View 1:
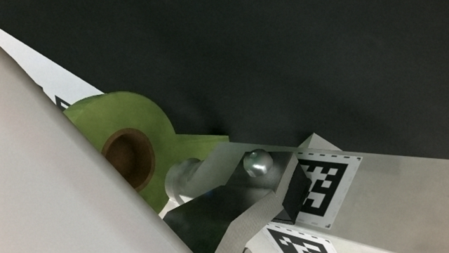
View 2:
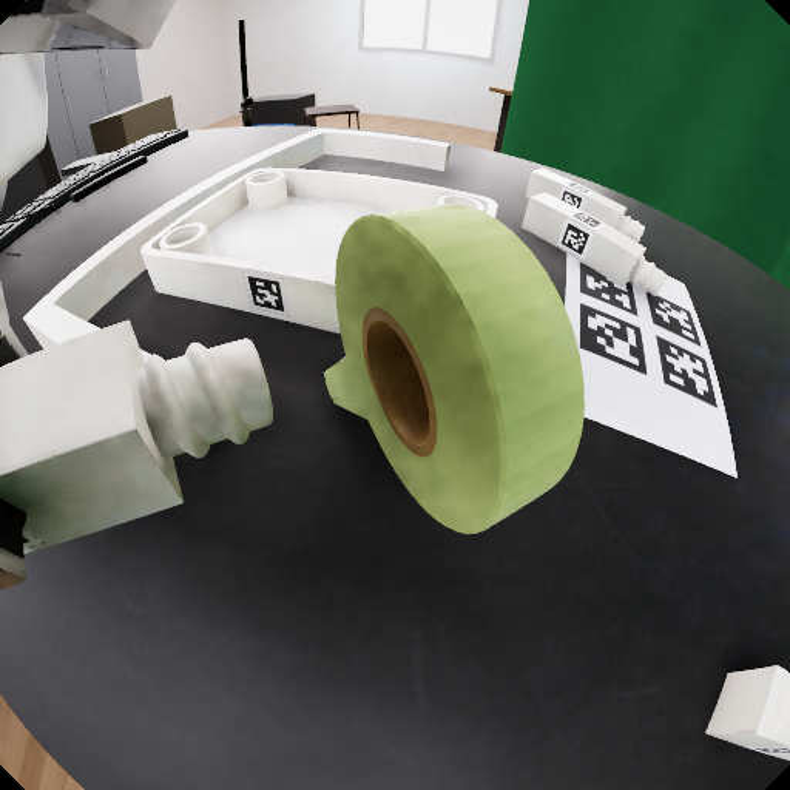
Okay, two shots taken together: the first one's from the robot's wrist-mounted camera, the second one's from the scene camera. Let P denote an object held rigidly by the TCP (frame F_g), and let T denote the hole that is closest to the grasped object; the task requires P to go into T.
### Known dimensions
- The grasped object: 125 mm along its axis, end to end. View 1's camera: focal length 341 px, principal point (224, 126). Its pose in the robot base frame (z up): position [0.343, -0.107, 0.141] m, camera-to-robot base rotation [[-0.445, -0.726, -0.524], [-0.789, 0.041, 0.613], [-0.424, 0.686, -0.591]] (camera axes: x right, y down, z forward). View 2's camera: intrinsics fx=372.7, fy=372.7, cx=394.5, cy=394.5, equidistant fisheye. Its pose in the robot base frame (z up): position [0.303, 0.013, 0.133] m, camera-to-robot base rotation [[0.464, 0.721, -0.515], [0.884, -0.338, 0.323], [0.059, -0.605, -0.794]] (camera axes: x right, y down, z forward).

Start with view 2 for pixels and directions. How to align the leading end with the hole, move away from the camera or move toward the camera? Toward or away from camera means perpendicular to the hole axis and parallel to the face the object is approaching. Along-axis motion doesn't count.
Toward
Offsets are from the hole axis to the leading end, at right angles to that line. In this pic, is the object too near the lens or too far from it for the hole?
Too far
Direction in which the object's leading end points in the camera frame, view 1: [-0.70, -0.02, 0.71]
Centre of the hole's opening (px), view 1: (129, 161)
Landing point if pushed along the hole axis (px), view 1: (145, 178)
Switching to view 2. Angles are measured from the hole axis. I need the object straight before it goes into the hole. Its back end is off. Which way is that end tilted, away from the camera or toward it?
Toward the camera.
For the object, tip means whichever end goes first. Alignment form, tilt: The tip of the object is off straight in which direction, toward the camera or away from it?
The tip is off straight by 8° away from the camera.
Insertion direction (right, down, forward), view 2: [0.88, -0.34, 0.32]
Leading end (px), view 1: (180, 181)
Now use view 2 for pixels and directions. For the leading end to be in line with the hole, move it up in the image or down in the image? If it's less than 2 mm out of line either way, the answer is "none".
Down
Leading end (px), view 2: (260, 380)
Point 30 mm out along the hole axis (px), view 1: (170, 162)
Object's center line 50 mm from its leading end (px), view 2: (60, 445)
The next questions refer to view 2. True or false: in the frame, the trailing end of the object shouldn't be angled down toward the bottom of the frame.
False
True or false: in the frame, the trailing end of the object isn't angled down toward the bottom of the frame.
True
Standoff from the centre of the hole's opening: 26.8 mm
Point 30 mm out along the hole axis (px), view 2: (263, 433)
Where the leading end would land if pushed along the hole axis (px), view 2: (367, 344)
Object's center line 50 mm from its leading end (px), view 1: (260, 199)
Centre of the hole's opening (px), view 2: (394, 384)
